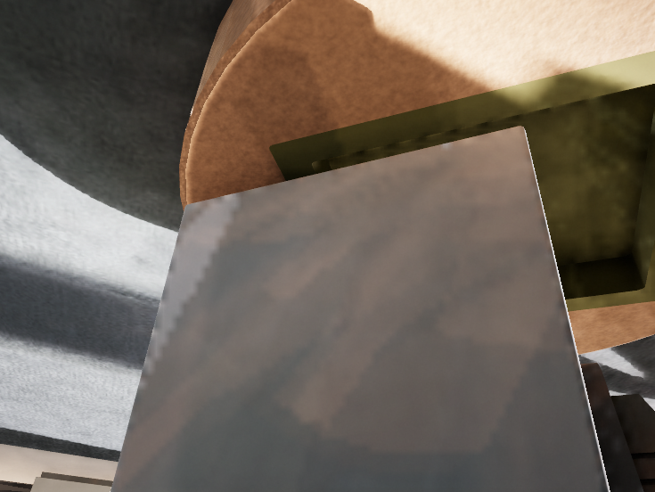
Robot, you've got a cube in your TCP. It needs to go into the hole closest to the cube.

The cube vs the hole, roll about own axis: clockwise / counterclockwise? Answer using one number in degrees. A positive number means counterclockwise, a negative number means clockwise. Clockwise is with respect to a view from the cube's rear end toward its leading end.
1

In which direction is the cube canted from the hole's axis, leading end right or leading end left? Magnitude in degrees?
0°

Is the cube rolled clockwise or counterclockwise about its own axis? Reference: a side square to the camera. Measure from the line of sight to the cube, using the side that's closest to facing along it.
counterclockwise
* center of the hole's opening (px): (496, 233)
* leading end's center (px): (382, 267)
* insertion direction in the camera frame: [0.06, -0.78, 0.62]
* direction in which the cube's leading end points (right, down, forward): [0.05, -0.78, 0.63]
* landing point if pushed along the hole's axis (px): (381, 229)
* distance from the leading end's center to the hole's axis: 28.9 mm
